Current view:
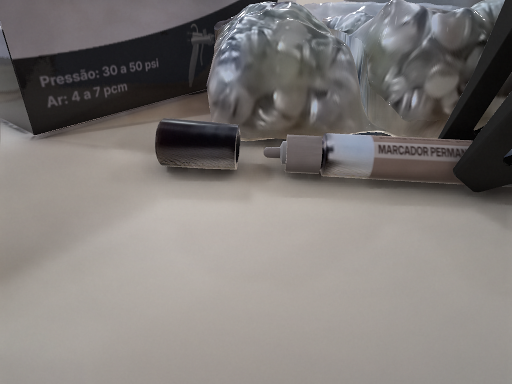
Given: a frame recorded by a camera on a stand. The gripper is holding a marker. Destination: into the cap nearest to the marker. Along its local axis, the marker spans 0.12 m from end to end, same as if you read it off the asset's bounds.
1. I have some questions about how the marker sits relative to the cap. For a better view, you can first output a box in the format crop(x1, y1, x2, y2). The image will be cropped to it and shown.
crop(170, 60, 330, 220)
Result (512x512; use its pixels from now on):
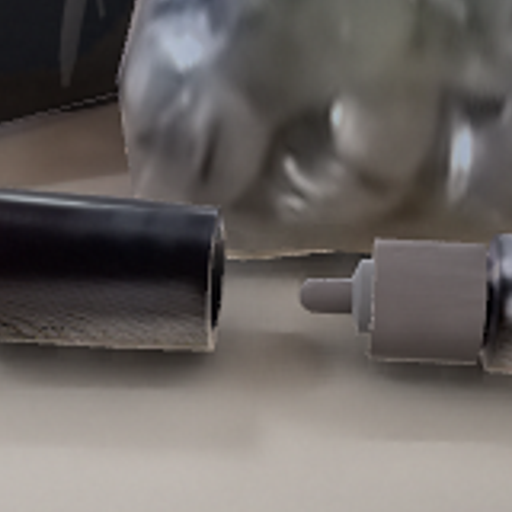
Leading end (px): (298, 295)
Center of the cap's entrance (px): (216, 280)
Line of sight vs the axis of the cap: 84°
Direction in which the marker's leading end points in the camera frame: [-1.00, -0.06, 0.04]
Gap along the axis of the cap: 11 mm
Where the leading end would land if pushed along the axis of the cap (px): (217, 289)

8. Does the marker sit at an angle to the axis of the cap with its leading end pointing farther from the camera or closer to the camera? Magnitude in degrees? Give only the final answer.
1° closer

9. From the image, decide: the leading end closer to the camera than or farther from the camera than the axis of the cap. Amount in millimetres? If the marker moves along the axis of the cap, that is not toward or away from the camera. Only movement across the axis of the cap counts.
Hard to tell from this view: probably between 0 mm and 16 mm farther. I'd look again from closer, or from another side.
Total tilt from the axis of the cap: 1°
